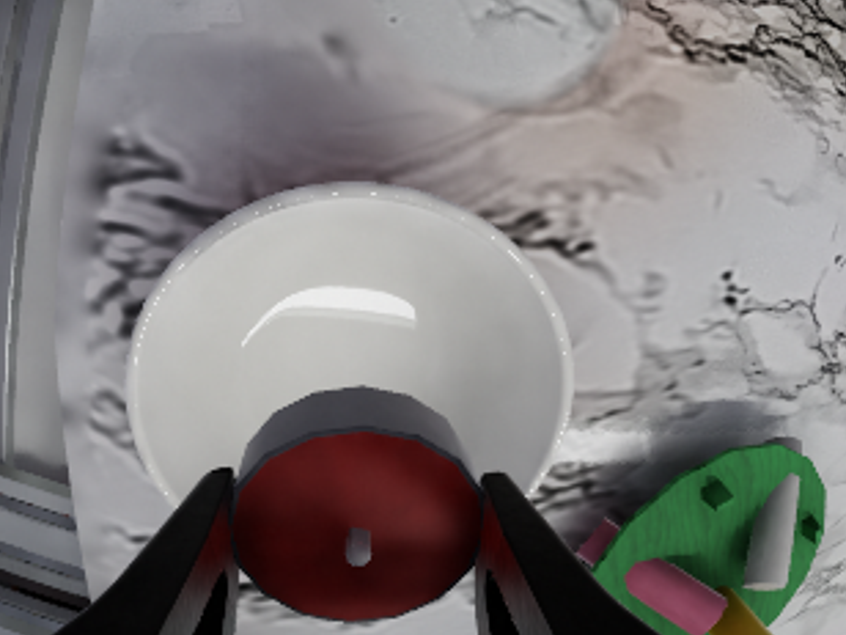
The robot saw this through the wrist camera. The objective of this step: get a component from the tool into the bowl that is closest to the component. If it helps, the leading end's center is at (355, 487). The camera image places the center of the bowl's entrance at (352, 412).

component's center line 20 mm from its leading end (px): (358, 560)
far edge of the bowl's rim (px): (367, 577)
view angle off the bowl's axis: 26°
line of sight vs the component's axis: 33°
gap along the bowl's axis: 58 mm
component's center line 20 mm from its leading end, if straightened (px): (361, 559)
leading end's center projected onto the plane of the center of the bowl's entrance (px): (345, 364)
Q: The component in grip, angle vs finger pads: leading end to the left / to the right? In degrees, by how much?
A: left, 1°
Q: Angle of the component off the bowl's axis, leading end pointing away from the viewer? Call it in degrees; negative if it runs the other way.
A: 0
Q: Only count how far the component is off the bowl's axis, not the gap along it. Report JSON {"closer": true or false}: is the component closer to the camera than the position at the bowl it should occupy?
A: {"closer": true}
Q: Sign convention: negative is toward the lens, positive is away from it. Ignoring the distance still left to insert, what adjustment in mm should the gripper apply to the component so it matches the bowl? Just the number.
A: 14
